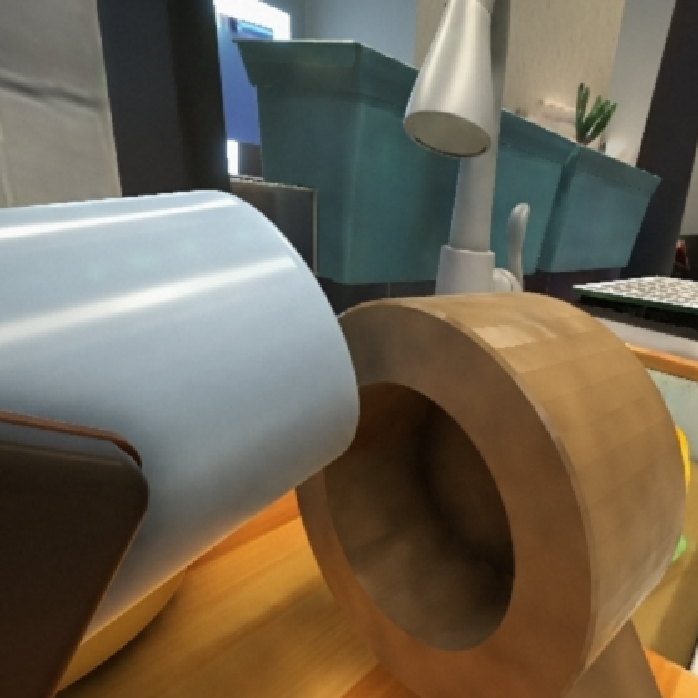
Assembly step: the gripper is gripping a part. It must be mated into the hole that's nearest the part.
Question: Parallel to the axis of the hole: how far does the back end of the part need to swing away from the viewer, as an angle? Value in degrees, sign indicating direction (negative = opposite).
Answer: -7
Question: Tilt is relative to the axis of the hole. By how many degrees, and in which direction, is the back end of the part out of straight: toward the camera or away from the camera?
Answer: 7°, away from the camera
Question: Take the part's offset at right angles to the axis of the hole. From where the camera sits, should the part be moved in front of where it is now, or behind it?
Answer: in front
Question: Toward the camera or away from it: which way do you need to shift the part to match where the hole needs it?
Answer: Toward
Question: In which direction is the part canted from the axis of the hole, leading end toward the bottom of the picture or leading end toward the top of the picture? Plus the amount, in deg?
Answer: up, 14°
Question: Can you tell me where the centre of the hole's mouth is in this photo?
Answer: [404, 518]
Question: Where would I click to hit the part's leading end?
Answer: [273, 334]
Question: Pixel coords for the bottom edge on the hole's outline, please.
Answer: [443, 650]
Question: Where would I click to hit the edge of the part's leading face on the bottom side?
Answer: [341, 452]
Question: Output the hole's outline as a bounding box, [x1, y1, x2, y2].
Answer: [323, 382, 514, 650]
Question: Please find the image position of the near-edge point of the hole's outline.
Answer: [506, 511]
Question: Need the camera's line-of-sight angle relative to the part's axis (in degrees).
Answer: 67°
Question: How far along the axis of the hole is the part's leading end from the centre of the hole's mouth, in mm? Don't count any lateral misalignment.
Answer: 11 mm
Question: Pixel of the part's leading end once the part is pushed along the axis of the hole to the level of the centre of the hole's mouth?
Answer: [344, 327]
